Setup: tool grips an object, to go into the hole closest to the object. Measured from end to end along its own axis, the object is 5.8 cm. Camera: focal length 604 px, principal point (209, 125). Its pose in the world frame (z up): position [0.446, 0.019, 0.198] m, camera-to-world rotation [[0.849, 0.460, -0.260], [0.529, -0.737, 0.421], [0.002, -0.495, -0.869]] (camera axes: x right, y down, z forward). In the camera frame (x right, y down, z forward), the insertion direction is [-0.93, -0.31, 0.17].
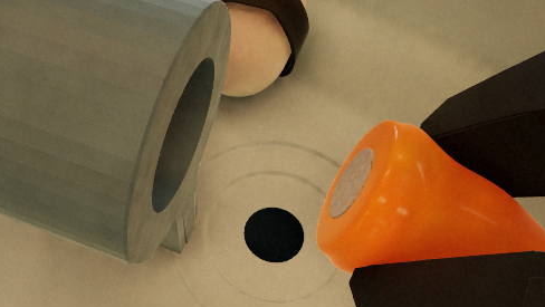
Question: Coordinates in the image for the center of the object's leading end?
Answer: (349, 181)
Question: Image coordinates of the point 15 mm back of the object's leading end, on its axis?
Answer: (413, 216)
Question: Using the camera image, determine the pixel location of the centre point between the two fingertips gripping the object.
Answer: (417, 229)
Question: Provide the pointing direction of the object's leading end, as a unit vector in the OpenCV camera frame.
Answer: [-0.88, -0.48, -0.04]
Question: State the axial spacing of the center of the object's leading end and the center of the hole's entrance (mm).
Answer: 35.4
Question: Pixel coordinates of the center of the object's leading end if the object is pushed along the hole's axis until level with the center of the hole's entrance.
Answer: (186, 127)
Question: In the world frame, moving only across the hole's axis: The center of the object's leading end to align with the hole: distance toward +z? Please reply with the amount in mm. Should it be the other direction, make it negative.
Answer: -1.9
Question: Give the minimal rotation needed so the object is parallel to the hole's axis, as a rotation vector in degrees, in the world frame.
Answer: [3, -16, 3]
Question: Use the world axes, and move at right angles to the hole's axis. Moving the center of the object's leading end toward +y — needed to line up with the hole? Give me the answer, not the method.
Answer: No
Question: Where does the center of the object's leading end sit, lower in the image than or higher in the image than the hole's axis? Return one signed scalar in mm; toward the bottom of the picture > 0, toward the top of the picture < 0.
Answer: -1.7
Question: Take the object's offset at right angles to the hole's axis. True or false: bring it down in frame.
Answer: True
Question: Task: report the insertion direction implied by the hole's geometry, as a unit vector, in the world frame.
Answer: [-0.98, -0.19, 0.00]
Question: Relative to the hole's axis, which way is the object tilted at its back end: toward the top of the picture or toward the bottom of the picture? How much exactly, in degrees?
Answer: 10° down
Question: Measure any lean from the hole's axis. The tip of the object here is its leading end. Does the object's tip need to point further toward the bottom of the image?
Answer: Yes
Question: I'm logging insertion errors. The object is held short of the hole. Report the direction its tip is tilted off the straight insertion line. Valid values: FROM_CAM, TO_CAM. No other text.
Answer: TO_CAM
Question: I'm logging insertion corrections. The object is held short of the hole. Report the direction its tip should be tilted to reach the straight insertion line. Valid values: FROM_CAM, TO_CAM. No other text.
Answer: FROM_CAM
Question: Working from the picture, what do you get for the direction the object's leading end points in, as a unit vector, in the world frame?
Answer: [-0.95, -0.13, 0.27]
